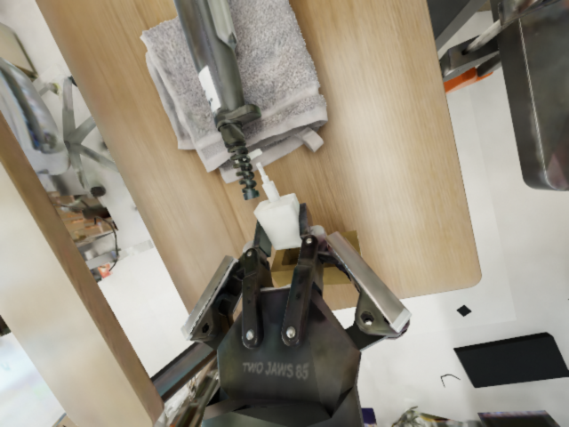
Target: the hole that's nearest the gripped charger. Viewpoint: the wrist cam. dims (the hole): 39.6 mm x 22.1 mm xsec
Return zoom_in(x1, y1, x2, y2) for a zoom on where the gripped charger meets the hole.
zoom_in(210, 120, 370, 280)
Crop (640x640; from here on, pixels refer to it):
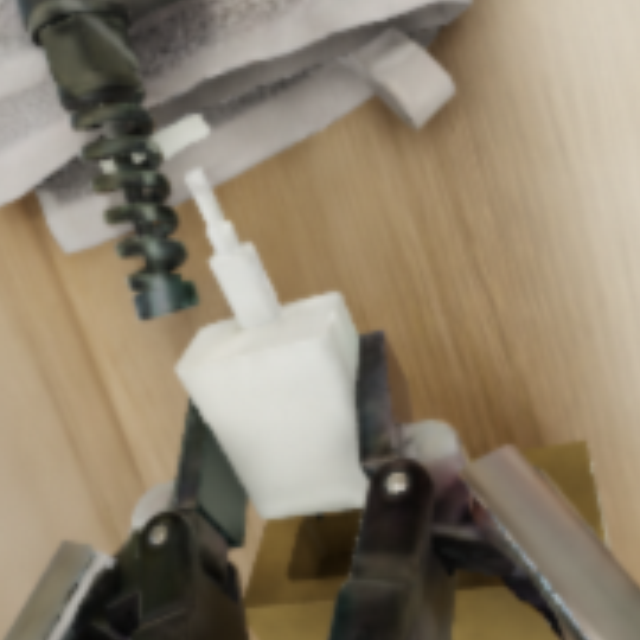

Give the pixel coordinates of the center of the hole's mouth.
[360, 541]

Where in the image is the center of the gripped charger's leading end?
[345, 509]

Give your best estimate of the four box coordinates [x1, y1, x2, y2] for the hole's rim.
[284, 500, 435, 582]

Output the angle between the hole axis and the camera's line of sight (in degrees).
46°

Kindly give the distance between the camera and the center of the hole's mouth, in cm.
18.7 cm

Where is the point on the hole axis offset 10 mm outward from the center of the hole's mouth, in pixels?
[347, 515]

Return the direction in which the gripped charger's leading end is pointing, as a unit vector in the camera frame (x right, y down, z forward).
[0.38, 0.80, 0.47]

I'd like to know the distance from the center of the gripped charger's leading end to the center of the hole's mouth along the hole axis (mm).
10 mm

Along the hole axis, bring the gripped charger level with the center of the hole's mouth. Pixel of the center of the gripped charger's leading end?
[357, 535]

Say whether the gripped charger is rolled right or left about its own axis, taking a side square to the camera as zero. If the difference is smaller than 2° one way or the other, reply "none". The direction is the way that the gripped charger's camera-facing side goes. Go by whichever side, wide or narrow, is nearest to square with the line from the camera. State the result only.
left

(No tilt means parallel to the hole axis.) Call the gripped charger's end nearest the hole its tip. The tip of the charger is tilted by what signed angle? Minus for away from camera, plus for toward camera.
+2°

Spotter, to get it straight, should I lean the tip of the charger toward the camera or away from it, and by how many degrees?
Away from the camera, 2°

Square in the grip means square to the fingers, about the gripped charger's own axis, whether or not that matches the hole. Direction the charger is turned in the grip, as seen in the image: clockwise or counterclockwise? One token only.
clockwise

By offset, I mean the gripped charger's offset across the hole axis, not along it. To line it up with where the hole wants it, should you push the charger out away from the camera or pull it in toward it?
Pull in

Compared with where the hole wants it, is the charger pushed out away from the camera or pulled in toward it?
Pushed out
